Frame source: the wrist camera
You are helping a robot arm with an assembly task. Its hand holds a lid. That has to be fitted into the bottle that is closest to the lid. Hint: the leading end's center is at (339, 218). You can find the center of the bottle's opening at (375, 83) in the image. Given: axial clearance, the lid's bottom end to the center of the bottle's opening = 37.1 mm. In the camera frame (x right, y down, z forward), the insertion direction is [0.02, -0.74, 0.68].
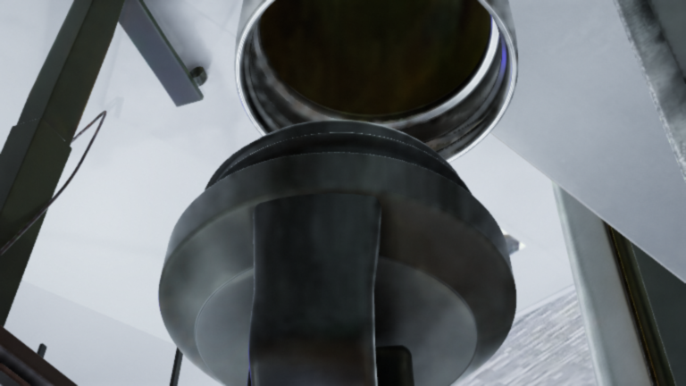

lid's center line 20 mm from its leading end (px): (337, 283)
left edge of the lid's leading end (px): (210, 217)
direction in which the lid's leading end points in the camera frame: [0.02, -0.69, 0.72]
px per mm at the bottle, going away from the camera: 3.0
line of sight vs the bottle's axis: 39°
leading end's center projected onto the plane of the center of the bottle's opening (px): (342, 115)
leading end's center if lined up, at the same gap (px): (376, 187)
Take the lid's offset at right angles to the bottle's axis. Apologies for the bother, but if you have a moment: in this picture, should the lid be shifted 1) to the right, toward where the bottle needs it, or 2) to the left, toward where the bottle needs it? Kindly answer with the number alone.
1
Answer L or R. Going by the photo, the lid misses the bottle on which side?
L
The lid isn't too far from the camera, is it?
Yes, it is.
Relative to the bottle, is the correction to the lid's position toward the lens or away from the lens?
Toward the lens
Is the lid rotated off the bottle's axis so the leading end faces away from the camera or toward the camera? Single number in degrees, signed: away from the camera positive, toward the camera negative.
4
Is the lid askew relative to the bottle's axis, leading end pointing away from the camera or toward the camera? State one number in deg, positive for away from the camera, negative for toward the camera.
4
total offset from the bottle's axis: 14.0 mm
